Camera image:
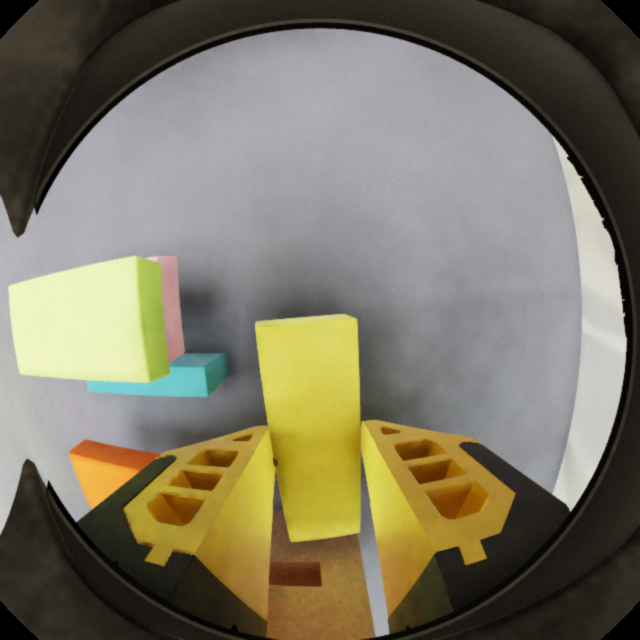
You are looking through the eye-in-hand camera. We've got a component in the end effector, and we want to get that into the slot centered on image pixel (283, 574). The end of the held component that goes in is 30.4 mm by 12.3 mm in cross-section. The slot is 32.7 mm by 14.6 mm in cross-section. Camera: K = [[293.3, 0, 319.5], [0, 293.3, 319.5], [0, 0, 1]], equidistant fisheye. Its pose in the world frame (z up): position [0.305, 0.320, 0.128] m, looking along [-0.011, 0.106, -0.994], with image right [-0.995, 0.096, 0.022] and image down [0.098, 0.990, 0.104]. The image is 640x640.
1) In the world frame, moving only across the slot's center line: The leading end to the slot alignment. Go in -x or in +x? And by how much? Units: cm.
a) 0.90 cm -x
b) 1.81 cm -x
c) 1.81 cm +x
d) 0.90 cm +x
c

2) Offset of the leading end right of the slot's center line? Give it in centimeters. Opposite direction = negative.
1.97

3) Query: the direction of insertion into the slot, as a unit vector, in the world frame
[0.04, 1.00, 0.00]

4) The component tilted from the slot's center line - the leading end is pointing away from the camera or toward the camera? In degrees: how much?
3° away

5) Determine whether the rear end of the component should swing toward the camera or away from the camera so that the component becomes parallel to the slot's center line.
away

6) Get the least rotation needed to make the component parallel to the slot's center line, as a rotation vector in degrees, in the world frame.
[3, 0, -1]

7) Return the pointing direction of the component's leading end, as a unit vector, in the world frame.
[0.03, 1.00, -0.06]

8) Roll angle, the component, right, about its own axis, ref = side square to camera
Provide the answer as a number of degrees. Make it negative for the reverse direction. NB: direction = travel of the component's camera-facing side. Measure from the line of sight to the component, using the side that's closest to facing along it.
6

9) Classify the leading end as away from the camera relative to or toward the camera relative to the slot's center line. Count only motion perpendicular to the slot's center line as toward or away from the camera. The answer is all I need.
away

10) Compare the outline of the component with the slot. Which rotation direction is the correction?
Clockwise

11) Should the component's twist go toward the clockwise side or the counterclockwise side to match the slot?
clockwise

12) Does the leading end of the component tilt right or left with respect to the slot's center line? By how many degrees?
1° right

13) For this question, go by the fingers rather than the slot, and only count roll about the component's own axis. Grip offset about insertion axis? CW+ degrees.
-9°

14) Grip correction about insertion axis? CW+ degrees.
+9°

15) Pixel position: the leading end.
[323, 530]

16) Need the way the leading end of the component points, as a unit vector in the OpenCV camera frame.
[0.07, 0.98, 0.16]

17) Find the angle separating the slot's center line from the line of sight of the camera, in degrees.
35

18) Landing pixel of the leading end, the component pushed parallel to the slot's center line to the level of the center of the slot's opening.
[324, 552]
